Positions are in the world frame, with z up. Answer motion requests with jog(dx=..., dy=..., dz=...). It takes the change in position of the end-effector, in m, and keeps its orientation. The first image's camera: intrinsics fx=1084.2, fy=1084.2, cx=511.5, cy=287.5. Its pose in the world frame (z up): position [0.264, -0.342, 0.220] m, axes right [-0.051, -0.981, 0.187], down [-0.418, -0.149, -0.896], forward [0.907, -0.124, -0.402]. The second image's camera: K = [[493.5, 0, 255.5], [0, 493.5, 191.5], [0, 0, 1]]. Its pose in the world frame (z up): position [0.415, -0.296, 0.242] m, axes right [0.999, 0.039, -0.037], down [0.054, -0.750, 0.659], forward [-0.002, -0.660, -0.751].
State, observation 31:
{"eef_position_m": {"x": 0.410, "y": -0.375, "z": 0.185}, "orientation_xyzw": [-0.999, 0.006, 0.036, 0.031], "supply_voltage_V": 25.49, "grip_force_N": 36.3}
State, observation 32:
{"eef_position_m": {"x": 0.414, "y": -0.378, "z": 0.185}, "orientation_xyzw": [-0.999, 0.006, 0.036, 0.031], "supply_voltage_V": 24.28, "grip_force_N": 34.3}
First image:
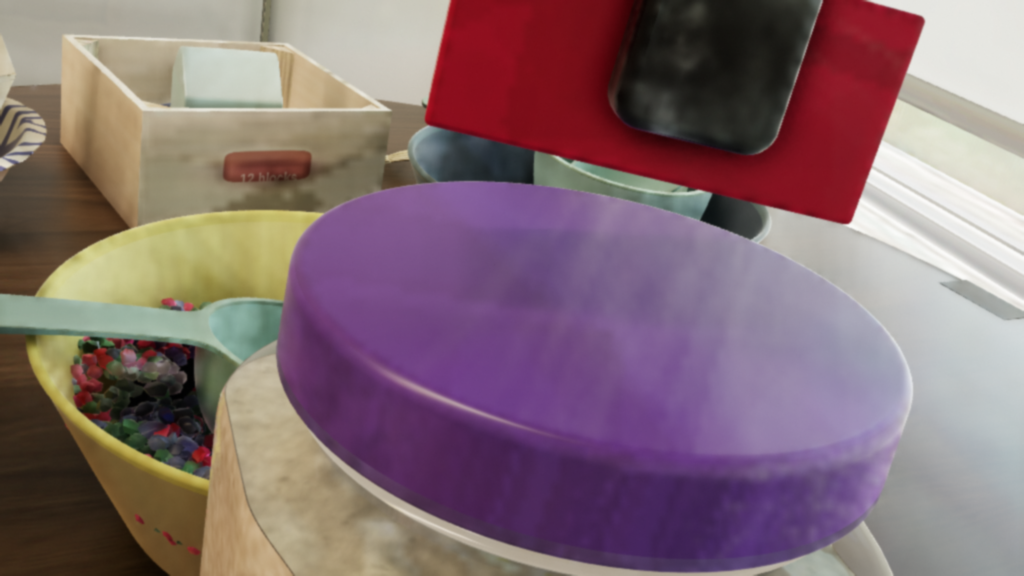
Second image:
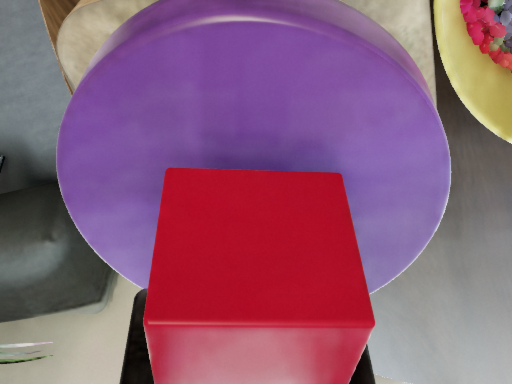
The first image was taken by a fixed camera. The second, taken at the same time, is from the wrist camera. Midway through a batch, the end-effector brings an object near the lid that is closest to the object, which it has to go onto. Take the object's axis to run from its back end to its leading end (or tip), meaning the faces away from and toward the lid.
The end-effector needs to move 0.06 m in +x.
jog(dx=0.060, dy=0.000, dz=0.000)
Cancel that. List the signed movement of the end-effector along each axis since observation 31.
{"x": 0.004, "y": -0.003, "z": 0.000}
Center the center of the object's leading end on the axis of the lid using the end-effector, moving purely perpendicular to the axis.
jog(dx=0.000, dy=-0.002, dz=0.000)
